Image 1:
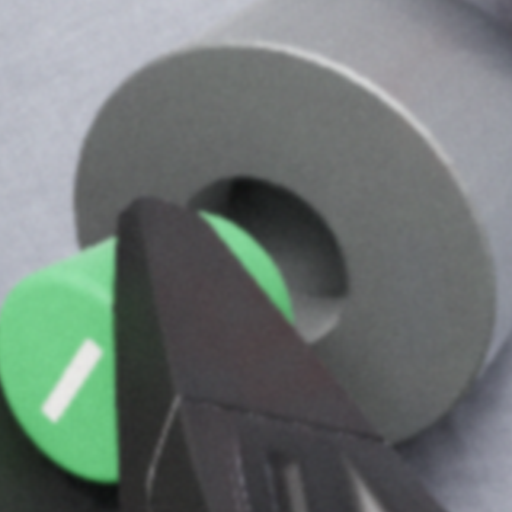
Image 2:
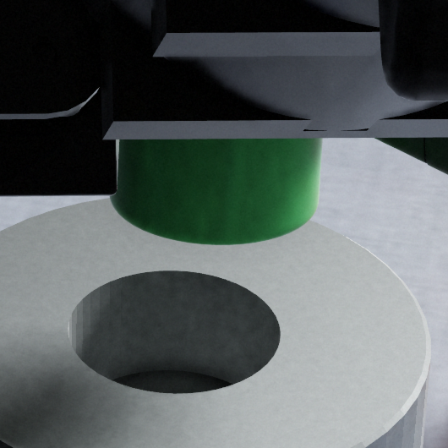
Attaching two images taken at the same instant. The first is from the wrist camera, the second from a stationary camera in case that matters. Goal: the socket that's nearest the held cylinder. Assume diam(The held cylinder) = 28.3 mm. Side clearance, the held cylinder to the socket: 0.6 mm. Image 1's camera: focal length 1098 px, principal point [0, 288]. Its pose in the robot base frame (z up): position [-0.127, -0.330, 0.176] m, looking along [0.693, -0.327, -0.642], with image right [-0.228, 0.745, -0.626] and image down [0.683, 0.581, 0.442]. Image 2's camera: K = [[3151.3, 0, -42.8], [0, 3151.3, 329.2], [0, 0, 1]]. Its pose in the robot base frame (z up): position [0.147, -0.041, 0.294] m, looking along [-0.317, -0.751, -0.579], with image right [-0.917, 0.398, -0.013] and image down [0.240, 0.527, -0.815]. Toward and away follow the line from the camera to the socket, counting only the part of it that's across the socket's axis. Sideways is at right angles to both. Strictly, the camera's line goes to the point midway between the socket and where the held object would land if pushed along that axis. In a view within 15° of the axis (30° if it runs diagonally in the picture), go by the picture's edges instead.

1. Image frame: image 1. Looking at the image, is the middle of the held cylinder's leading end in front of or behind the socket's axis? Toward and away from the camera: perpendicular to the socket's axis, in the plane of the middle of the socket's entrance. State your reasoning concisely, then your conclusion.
Image 1: leading end at [208, 306], socket at [257, 264]
Image 2: leading end at [213, 204], socket at [174, 330]
Let g be the gap along the axis, d the offset away from image 1's camera, and s the offset downward in image 1
s ≈ -0.3 mm
In image 1 it looks 8.9 mm out along the axis: 0.63 g + 0.78 d = 8.9
In image 2 it looks 17.3 mm out along the axis: 0.82 g - 0.13 d - 0.56 s = 17.3
Solving: g = 20.1 mm, d = -4.8 mm
Answer: In front
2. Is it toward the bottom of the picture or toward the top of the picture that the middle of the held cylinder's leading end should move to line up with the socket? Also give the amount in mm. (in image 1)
0.3 mm down
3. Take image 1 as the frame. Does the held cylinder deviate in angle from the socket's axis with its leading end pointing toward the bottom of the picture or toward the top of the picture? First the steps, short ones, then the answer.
Leading end at [208, 306]
20 mm back along its center line: [118, 355]
If it were straight, that would be at [129, 376]
The difference has a component of 23.0 px toward the top of the picture
At about 7.82 px/mm, that's 23.0 / 7.82 = 2.9 mm
Its rear end leans asin(2.9 / 20) = 8° that way, so its leading end points toward the bottom of the picture
Answer: Down
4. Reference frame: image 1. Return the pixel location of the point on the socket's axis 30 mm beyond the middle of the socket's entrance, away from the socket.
[153, 357]
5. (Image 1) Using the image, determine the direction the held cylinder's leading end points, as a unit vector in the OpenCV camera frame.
[0.70, -0.31, 0.65]
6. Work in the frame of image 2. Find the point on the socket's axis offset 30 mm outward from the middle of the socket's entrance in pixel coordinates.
[180, 147]
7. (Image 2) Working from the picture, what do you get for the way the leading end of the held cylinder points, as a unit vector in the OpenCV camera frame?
[-0.01, 0.89, 0.45]
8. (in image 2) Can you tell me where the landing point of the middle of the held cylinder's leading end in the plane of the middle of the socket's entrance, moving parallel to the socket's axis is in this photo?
[208, 325]
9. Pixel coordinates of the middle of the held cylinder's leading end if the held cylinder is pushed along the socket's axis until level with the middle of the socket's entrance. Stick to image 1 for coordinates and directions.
[274, 246]
